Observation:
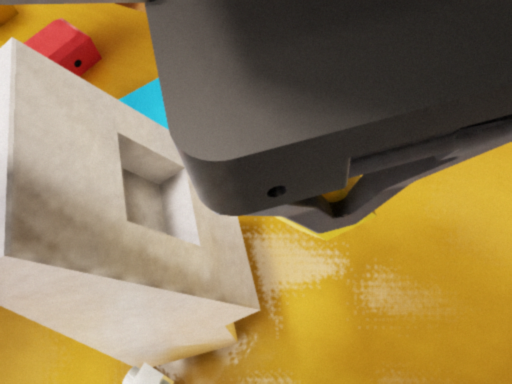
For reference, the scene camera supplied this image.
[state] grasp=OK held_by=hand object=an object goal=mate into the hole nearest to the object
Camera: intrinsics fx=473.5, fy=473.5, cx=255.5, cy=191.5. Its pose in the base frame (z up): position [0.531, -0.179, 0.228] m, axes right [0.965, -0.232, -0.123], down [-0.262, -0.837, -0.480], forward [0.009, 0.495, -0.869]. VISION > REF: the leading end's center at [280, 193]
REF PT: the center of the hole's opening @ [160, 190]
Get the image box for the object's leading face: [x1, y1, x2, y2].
[248, 147, 310, 238]

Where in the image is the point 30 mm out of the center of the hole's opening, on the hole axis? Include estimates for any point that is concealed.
[226, 148]

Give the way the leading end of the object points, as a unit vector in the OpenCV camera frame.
[-0.80, 0.46, 0.39]

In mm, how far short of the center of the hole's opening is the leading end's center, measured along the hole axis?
34 mm

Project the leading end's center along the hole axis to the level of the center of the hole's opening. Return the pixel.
[204, 235]

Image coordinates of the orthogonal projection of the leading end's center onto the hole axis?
[237, 142]

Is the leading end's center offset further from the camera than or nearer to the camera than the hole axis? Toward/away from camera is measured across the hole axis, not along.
further

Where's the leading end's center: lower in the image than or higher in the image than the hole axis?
lower

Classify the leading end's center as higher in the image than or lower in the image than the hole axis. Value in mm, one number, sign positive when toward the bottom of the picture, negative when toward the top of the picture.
+22

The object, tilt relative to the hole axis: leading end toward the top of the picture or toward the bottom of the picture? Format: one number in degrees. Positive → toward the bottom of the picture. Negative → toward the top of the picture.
0

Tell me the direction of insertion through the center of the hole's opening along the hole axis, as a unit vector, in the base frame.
[-0.89, 0.00, -0.46]

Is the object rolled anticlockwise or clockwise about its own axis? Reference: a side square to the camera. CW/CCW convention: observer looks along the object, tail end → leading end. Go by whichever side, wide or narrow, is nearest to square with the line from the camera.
clockwise

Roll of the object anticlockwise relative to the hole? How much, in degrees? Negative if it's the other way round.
-1

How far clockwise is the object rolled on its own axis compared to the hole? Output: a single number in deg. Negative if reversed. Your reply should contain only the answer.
+1
